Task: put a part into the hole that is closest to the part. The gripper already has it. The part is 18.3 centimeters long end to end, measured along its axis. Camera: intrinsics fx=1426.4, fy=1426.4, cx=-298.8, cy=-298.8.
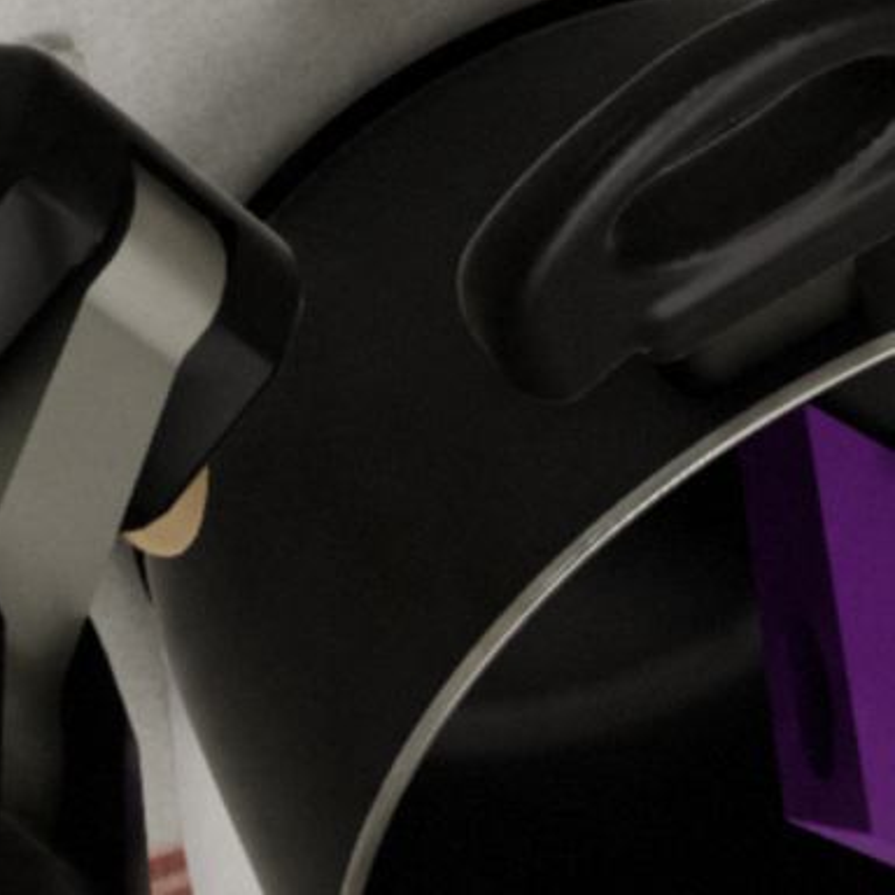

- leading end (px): [201, 480]
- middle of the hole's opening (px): [811, 691]
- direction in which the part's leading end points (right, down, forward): [0.71, 0.53, 0.45]
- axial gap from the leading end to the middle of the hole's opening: 173.7 mm
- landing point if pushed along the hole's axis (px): [816, 759]

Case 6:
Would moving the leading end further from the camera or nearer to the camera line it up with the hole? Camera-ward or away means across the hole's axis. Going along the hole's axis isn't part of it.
further

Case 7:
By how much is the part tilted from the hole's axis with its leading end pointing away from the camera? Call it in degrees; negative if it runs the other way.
13.0

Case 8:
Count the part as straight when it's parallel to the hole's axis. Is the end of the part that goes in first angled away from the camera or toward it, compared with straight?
away
